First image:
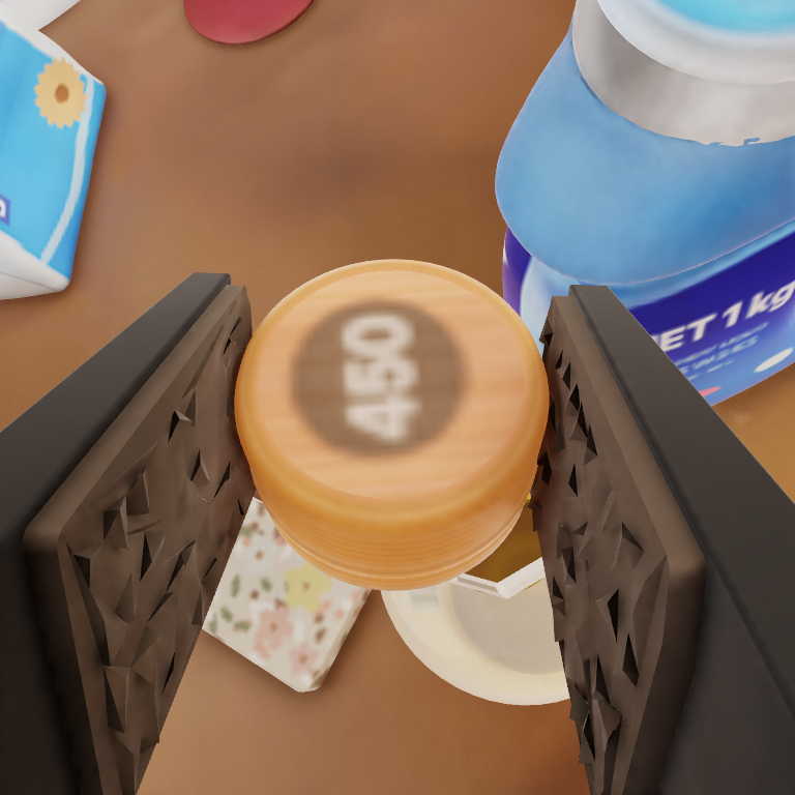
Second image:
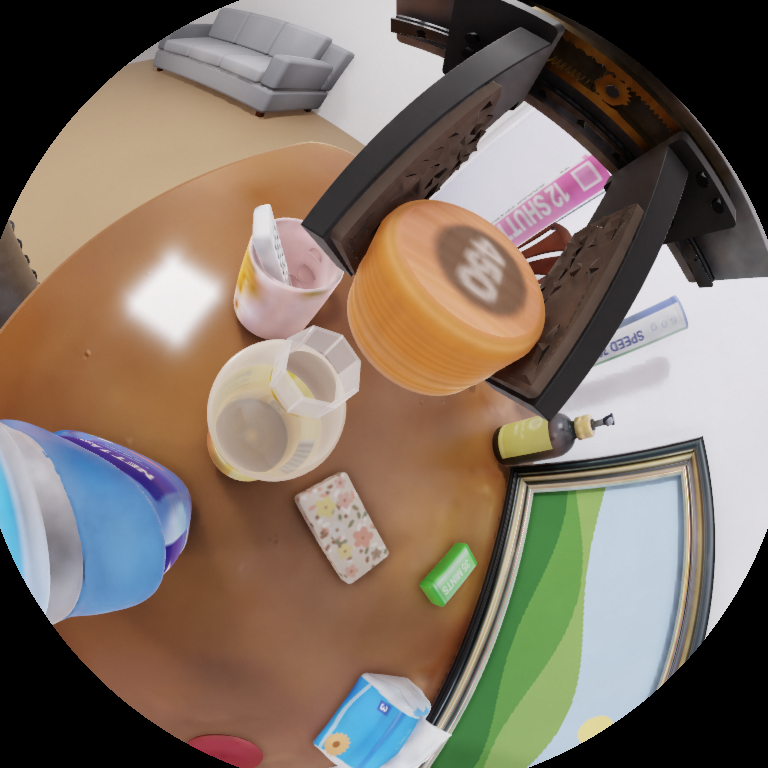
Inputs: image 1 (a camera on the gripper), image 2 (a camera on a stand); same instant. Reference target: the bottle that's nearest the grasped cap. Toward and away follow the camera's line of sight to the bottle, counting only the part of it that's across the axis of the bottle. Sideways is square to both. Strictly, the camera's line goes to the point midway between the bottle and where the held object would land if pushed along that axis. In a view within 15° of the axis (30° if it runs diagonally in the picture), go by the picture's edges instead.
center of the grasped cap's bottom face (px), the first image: (395, 457)
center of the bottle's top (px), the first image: (486, 508)
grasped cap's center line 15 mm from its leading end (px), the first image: (391, 394)
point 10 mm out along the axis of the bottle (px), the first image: (479, 497)
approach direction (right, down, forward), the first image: [0.22, 0.31, 0.92]
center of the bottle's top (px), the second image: (323, 365)
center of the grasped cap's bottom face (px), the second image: (425, 319)
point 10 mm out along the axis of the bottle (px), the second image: (338, 351)
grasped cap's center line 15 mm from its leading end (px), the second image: (465, 275)
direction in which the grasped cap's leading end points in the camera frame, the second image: [-0.32, 0.29, 0.90]
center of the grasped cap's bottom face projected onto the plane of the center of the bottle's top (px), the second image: (340, 378)
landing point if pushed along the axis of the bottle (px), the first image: (446, 512)
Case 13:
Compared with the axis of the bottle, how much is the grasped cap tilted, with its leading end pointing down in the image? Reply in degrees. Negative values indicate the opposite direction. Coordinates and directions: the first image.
11
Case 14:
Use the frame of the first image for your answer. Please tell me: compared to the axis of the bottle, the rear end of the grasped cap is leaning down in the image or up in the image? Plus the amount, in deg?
up, 11 degrees
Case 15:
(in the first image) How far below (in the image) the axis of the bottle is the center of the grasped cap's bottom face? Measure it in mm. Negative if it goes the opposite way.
0.3
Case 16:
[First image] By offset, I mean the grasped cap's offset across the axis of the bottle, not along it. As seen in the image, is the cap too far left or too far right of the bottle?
Too far left
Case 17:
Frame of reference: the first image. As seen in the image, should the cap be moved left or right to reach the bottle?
Right
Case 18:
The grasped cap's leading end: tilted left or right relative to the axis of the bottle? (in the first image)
left
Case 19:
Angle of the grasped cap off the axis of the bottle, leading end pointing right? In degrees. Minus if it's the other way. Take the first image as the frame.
-11
